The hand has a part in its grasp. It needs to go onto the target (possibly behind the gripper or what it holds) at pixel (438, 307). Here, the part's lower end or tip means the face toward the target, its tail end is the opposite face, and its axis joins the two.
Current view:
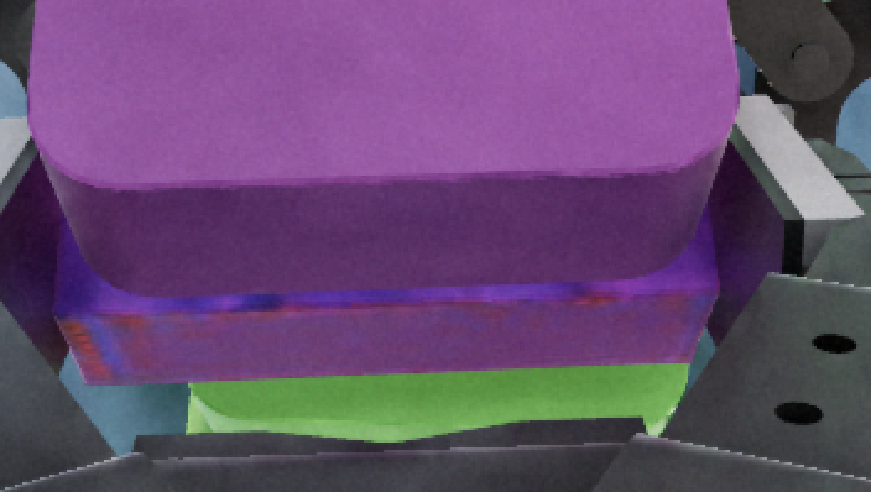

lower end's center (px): (387, 241)
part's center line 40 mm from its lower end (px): (382, 43)
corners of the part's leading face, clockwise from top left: (102, 124), (661, 108), (694, 367), (84, 388)
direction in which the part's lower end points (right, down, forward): [-0.02, 0.48, 0.88]
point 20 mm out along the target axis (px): (440, 252)
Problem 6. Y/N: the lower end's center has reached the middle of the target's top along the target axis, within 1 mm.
no
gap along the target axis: 18.2 mm
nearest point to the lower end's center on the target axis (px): (440, 257)
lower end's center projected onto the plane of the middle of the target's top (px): (390, 292)
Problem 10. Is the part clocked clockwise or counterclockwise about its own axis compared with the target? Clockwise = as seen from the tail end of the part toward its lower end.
counterclockwise
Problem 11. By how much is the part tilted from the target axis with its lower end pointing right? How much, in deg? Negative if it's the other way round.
0
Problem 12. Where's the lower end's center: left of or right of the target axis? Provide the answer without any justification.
left
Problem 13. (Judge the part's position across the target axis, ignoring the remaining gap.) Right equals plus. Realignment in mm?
5.8 mm
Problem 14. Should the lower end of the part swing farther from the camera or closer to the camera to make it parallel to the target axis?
farther
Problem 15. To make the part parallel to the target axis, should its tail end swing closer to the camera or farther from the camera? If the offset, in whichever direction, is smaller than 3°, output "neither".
closer
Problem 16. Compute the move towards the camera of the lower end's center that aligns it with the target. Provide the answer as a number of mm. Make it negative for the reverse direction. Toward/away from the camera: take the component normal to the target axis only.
2.0
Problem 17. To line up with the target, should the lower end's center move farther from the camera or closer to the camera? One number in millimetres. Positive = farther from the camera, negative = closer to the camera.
-2.0
